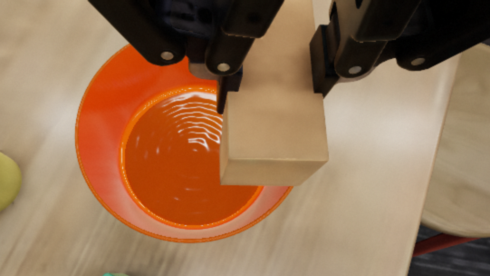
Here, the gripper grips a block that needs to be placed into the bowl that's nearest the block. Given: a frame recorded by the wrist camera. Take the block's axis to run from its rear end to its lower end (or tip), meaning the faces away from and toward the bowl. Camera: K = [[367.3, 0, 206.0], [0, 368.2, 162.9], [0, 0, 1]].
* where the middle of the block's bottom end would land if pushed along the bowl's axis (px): (255, 117)
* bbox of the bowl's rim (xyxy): [78, 28, 305, 239]
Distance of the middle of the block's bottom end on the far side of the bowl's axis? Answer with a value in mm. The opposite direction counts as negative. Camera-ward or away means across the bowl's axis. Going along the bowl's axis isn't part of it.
6
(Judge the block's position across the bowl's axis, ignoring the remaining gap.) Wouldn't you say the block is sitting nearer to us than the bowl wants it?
No
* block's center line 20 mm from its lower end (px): (264, 92)
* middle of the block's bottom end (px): (256, 112)
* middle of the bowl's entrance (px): (191, 123)
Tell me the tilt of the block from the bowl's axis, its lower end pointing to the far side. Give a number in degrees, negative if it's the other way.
1
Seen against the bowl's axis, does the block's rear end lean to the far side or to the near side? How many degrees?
1° to the near side
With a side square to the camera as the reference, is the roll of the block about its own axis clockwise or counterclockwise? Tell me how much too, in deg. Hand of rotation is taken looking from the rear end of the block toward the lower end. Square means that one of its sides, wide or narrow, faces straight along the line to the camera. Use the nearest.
22° counterclockwise
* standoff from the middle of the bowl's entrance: 6 mm
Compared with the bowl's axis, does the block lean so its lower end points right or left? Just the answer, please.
left
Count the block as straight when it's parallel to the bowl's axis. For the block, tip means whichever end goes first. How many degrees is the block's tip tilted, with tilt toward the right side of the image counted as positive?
-3°
